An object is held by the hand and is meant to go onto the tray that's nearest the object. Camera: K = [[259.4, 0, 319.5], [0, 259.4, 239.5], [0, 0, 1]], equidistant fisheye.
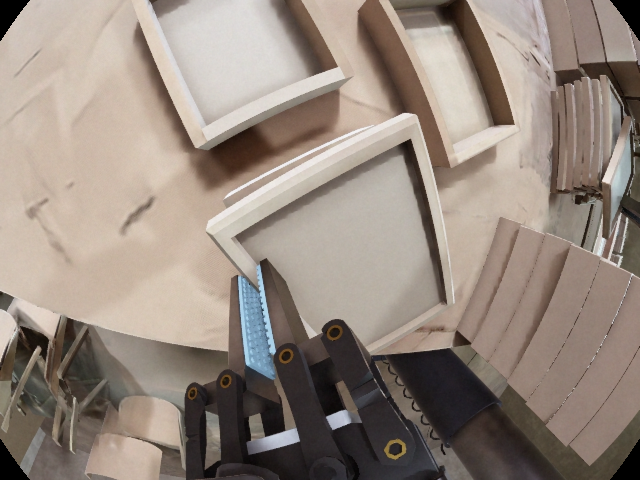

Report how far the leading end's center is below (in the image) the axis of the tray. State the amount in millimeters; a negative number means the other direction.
-1.8

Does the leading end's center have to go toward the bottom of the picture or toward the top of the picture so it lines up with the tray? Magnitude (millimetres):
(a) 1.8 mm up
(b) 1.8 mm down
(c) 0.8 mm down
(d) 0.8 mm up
b

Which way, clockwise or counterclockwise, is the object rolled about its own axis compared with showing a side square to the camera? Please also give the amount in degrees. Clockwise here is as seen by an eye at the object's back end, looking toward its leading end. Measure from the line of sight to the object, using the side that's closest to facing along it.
5° clockwise

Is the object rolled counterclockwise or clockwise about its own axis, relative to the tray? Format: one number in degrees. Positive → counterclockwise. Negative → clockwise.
+4

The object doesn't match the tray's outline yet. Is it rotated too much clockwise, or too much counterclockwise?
It's rotated too much counterclockwise.

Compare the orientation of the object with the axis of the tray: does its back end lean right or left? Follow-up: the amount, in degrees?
1° right

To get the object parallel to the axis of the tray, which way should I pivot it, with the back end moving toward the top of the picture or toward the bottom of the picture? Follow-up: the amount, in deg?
12° up

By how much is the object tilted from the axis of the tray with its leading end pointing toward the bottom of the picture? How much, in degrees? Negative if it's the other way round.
-12
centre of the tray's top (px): (349, 257)
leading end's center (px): (363, 271)
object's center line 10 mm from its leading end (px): (369, 279)
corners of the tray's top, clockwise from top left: (221, 200), (377, 123), (433, 295), (323, 359)
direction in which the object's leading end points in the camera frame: [-0.24, -0.49, 0.84]
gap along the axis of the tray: 31.2 mm
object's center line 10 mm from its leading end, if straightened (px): (369, 276)
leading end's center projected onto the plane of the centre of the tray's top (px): (349, 255)
